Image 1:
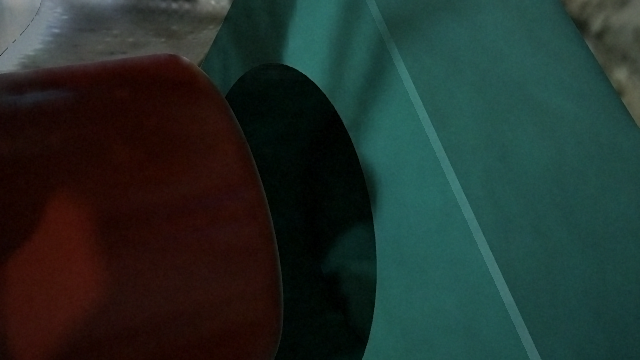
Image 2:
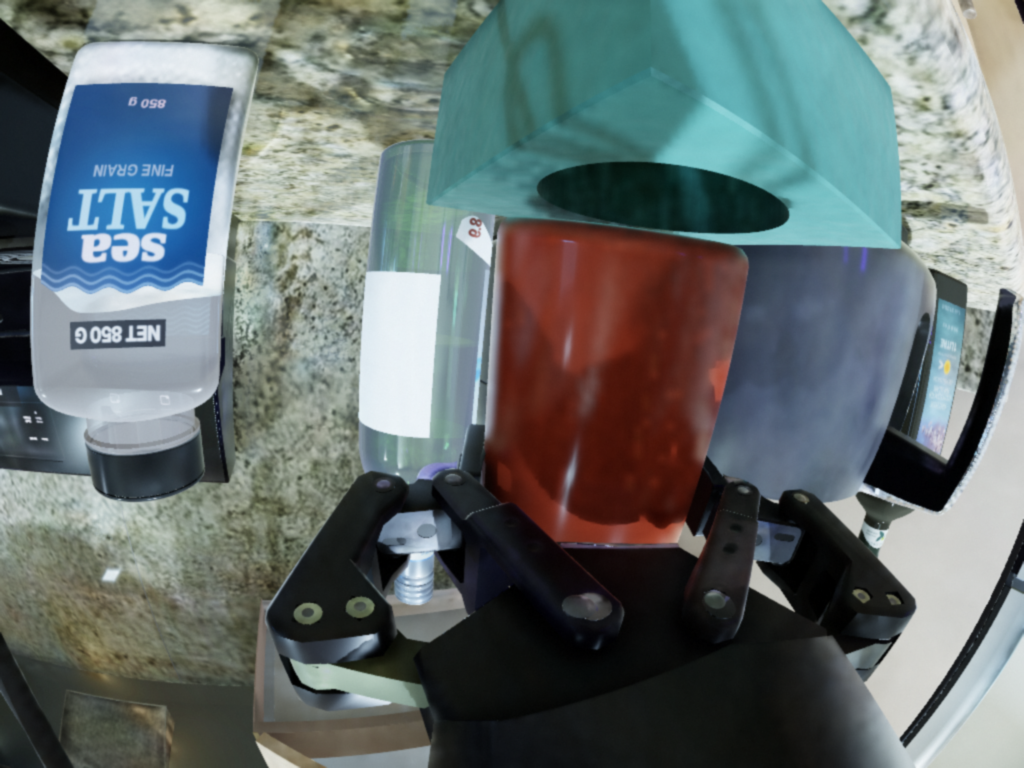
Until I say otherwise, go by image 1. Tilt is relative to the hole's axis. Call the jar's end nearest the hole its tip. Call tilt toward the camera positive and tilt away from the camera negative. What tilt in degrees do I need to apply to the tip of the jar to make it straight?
-6°

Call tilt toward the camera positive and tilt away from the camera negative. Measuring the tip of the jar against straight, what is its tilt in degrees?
+6°

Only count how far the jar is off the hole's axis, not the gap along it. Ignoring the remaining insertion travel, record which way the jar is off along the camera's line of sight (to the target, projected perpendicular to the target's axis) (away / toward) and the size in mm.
Away, 9 mm

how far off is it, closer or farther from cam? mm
farther, 9 mm

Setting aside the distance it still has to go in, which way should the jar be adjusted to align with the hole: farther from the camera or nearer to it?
Nearer

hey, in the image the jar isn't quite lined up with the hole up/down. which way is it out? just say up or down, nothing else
up

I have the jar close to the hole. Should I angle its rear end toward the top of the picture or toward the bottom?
Top
